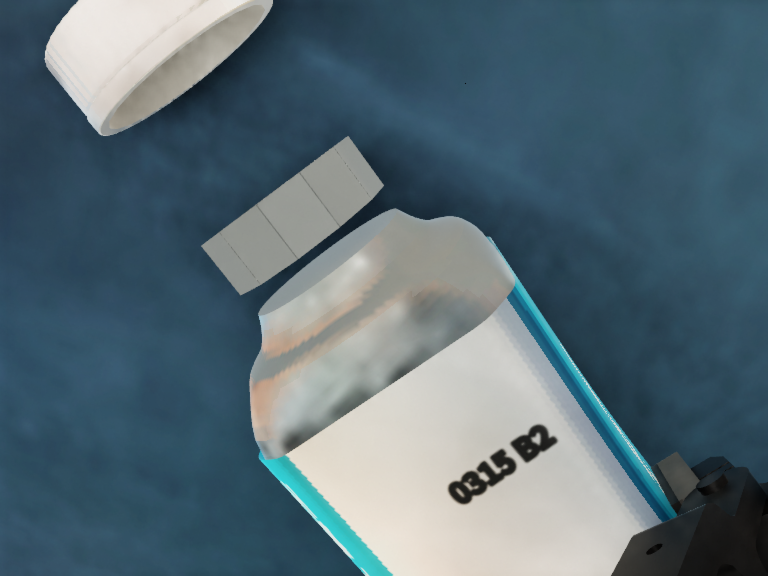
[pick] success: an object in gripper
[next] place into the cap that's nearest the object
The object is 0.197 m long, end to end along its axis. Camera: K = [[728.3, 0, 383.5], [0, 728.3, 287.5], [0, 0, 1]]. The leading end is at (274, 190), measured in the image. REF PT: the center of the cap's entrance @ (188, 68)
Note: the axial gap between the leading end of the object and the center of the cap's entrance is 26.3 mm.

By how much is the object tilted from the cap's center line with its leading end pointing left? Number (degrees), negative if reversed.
-1

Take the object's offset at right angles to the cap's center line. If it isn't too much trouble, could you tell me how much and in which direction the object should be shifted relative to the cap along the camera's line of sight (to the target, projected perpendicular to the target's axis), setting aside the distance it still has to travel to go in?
3.1 mm away from the camera

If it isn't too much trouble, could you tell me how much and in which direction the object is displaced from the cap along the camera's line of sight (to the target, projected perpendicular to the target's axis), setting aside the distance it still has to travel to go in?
3.1 mm toward the camera

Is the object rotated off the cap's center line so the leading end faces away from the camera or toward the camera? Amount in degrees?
1° away

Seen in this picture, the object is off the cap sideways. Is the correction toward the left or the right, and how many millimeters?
Toward the right, 1.9 mm

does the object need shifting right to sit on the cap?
yes

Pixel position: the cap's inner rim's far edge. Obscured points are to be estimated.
(197, 80)

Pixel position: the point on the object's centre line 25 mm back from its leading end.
(355, 295)

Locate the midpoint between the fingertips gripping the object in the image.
(576, 571)

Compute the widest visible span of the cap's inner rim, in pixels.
194

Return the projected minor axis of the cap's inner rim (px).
35

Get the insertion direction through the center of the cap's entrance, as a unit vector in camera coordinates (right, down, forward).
[-0.61, -0.76, -0.22]

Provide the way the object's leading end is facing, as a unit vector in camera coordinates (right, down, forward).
[-0.59, -0.78, -0.20]

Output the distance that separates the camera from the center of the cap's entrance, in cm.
14.2 cm

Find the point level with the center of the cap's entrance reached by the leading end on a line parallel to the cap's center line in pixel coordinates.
(178, 72)
